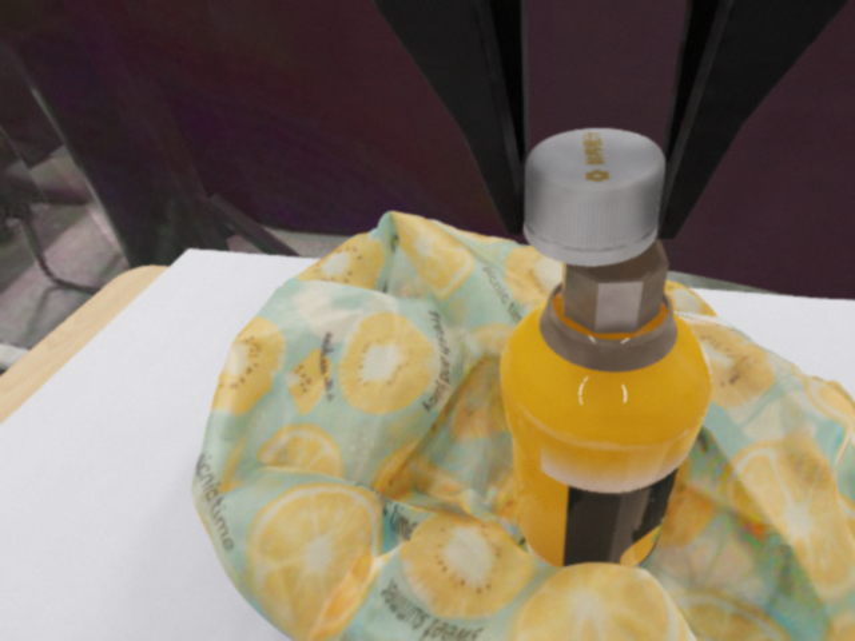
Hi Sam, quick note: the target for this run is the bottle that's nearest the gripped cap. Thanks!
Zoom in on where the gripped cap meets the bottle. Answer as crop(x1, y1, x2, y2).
crop(440, 100, 680, 340)
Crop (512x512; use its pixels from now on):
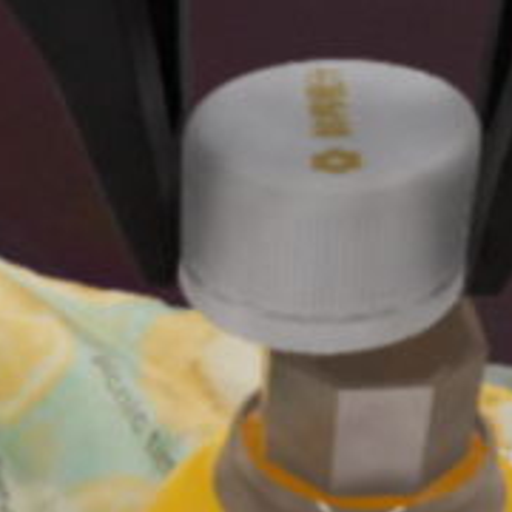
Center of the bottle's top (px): (371, 327)
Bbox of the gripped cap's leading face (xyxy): [179, 203, 461, 355]
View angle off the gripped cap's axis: 57°
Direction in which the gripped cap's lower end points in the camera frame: [0.13, 0.74, 0.66]
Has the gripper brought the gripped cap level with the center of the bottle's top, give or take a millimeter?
No
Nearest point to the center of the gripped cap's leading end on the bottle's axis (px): (377, 273)
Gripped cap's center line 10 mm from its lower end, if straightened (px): (322, 194)
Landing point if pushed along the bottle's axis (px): (313, 325)
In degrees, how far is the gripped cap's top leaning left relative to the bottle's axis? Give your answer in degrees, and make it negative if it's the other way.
0
